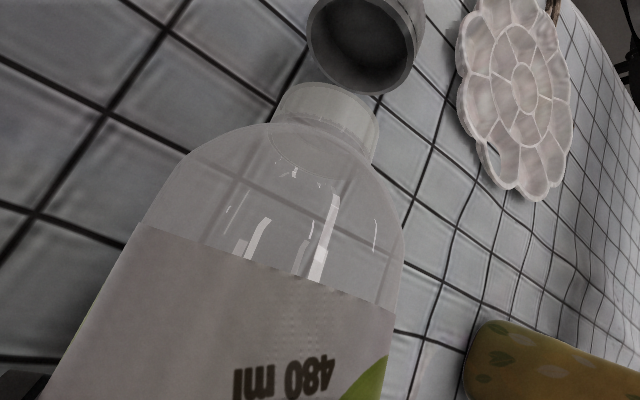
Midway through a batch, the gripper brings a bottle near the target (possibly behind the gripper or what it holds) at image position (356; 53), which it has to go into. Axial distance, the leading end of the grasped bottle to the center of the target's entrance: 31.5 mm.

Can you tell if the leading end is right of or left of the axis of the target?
right
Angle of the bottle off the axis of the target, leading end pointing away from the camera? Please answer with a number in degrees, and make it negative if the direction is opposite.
8
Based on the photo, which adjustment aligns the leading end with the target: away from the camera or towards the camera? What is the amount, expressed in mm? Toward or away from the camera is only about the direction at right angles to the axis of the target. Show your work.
Leading end at (328, 125), target at (356, 53)
Gap along the axis ≈ 31.5 mm
Pushed straight in, it lands at (360, 59)
Its miss has a component of 2.9 px away from the camera
Scale that way ≈ 2.14 px/mm
Offset = 2.9 / 2.14 = 1.4 mm
Answer: 1.4 mm towards
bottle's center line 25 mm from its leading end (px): (304, 185)
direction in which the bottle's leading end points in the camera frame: [0.32, -0.88, 0.34]
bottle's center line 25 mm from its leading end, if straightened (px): (298, 186)
